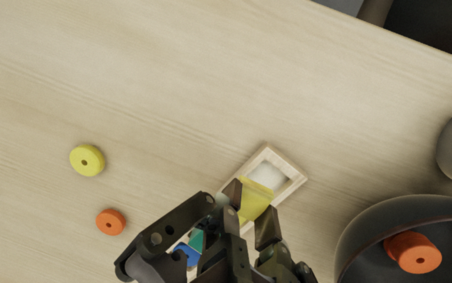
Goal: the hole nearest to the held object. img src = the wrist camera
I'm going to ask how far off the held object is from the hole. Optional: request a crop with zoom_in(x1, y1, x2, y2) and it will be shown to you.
zoom_in(180, 110, 340, 270)
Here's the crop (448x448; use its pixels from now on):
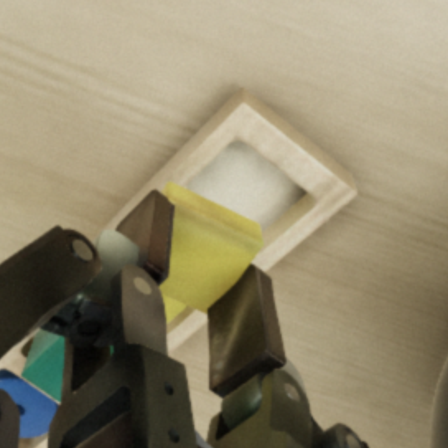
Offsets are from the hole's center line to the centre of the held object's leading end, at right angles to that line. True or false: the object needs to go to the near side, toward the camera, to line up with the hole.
False
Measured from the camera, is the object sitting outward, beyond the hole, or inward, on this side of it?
Inward
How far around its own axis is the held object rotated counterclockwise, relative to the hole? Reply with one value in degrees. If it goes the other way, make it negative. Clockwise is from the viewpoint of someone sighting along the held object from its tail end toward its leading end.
12
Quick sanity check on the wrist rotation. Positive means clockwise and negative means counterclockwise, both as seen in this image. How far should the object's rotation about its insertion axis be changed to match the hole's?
12°
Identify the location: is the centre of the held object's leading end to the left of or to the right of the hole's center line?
left
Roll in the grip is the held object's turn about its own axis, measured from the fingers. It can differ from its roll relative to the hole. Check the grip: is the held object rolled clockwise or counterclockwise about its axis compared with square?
counterclockwise
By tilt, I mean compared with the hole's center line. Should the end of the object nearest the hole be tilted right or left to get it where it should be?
right
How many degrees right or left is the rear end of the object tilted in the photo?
3° right.
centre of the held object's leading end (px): (190, 238)
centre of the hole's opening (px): (241, 204)
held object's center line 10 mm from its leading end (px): (190, 258)
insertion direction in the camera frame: [0.13, -0.39, 0.91]
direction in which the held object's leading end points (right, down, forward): [0.08, -0.38, 0.92]
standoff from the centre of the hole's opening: 32.7 mm
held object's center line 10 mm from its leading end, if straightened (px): (188, 258)
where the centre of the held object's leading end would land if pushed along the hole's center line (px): (194, 184)
